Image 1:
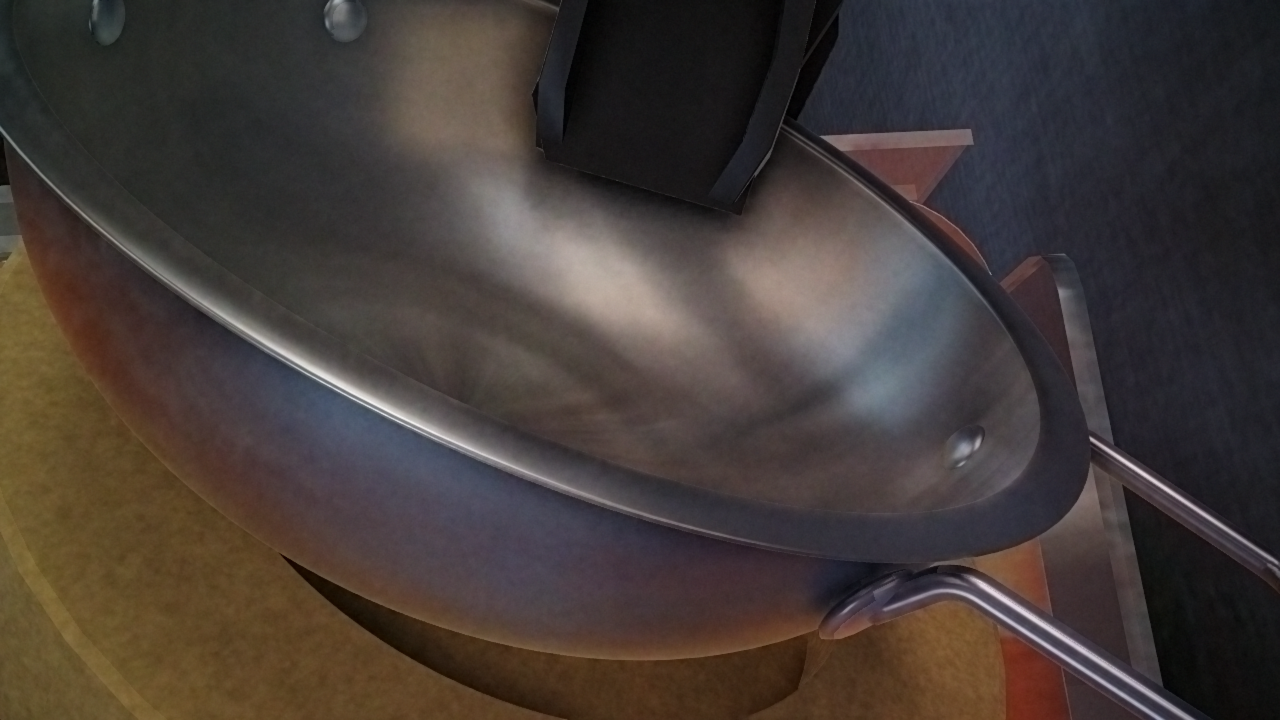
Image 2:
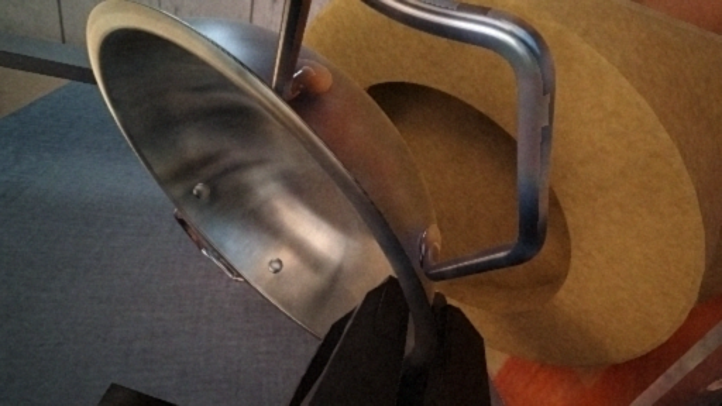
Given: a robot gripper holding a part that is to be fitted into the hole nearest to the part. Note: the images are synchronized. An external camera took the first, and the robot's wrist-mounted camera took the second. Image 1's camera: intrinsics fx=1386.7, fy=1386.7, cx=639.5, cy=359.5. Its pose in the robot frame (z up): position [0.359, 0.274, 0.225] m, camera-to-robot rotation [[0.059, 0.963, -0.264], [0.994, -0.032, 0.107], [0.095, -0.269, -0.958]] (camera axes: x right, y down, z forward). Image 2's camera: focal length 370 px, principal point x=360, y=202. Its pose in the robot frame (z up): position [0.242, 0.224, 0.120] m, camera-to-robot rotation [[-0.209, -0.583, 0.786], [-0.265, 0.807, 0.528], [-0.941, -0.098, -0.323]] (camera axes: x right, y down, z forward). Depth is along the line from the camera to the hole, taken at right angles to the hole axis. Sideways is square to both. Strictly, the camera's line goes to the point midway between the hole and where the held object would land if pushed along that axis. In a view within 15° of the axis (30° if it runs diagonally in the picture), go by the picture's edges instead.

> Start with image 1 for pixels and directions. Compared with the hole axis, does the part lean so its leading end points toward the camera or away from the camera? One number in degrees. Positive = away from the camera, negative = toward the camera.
-5

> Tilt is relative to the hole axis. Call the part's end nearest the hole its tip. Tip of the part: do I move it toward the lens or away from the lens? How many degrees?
Away from the lens, 5°

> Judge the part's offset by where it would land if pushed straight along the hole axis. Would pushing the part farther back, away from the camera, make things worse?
No

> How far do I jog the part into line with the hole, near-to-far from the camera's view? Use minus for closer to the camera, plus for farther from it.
+28.3 mm

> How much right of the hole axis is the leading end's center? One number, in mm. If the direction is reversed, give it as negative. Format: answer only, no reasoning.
-9.6

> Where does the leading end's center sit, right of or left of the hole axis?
Left
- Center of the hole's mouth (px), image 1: x=548, y=444
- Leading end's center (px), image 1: x=452, y=431
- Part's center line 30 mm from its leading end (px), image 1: x=577, y=158
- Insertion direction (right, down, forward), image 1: [-0.42, 0.75, 0.51]
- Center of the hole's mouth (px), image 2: x=427, y=210
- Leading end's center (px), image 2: x=331, y=158
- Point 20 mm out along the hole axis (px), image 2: x=385, y=251
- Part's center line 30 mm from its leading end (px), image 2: x=247, y=230
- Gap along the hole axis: 16.5 mm
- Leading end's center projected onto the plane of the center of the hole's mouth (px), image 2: x=370, y=129
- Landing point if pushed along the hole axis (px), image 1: x=394, y=549
